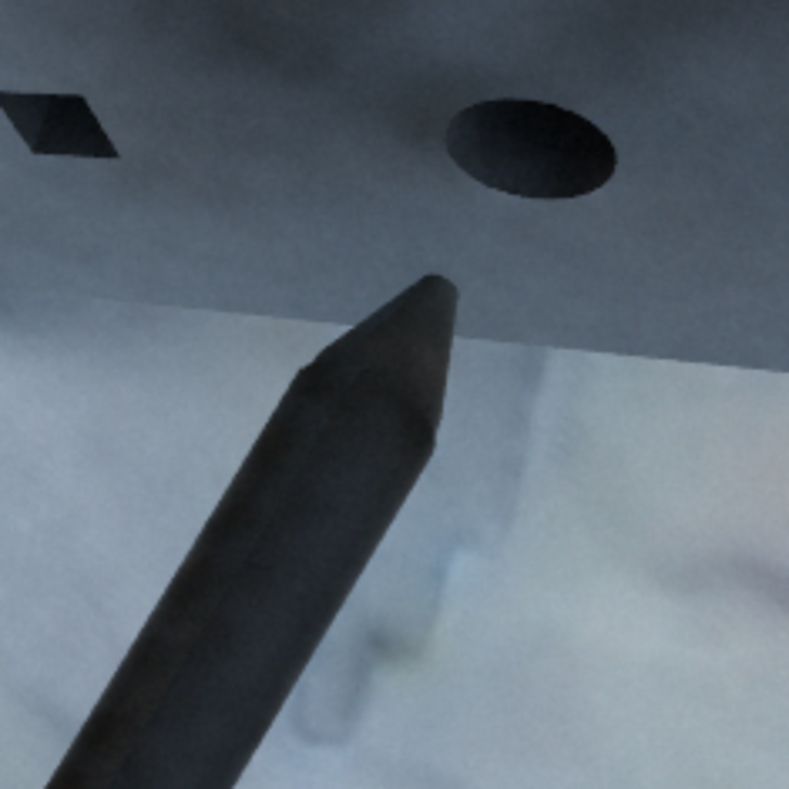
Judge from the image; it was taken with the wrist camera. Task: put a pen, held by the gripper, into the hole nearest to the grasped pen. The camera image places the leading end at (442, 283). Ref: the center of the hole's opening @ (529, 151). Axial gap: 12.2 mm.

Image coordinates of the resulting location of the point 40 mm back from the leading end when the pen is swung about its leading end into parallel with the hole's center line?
(278, 778)
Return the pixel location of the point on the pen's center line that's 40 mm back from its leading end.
(180, 719)
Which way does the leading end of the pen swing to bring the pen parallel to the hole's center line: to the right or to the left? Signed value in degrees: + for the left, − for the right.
12
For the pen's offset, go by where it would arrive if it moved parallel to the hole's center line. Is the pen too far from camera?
No
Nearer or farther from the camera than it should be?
nearer
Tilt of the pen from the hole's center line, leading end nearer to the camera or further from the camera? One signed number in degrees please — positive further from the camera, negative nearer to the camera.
8
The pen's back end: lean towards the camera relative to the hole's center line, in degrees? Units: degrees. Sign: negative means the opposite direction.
8
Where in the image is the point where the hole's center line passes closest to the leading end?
(478, 302)
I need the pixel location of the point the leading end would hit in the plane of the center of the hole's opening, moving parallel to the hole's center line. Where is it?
(493, 131)
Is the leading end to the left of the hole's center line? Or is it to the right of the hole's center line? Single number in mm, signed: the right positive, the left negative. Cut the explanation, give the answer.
-3
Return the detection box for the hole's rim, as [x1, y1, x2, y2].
[444, 98, 617, 199]
